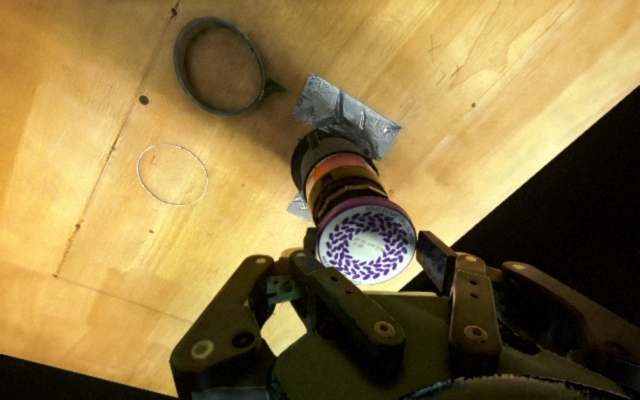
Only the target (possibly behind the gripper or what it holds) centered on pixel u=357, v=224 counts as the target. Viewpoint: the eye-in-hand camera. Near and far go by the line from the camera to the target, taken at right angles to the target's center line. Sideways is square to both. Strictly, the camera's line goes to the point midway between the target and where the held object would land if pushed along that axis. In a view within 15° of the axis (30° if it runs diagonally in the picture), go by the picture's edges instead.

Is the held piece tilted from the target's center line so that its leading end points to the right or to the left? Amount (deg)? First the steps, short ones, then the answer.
Leading end at (364, 240)
10 mm back along its center line: (367, 249)
If it were straight, that would be at (368, 249)
The difference has a component of 1.3 px to the left
At about 1.54 px/mm, that's 1.3 / 1.54 = 0.8 mm
Its back end leans asin(0.8 / 10) = 5° that way, so its leading end points to the right
So: 5° right
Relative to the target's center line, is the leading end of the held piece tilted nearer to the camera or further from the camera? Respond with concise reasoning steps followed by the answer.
Leading end at (364, 240)
10 mm back along its center line: (367, 249)
If it were straight, that would be at (368, 249)
The difference has a component of 0.8 px nearer to the camera
At about 1.2 px/mm, that's 0.8 / 1.2 = 0.7 mm
Its back end leans asin(0.7 / 10) = 4° that way, so its leading end points further from the camera
So: Further
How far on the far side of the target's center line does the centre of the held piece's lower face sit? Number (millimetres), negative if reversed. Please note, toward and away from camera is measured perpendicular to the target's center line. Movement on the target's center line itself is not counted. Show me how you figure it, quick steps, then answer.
Leading end at (364, 240), target at (357, 224)
Gap along the axis ≈ 20.0 mm
Pushed straight on, it lands at (357, 224)
Its miss has a component of 0.7 px further from the camera
Scale that way ≈ 1.08 px/mm
Offset = 0.7 / 1.08 = 0.6 mm
So: 0.6
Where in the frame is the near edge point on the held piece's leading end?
(347, 199)
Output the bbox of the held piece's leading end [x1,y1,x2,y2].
[316, 195, 413, 277]
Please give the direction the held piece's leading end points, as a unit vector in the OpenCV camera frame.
[0.01, -0.41, 0.91]
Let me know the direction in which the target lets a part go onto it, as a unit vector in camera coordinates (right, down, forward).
[-0.09, -0.44, 0.89]
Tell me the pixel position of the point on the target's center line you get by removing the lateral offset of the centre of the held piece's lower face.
(364, 239)
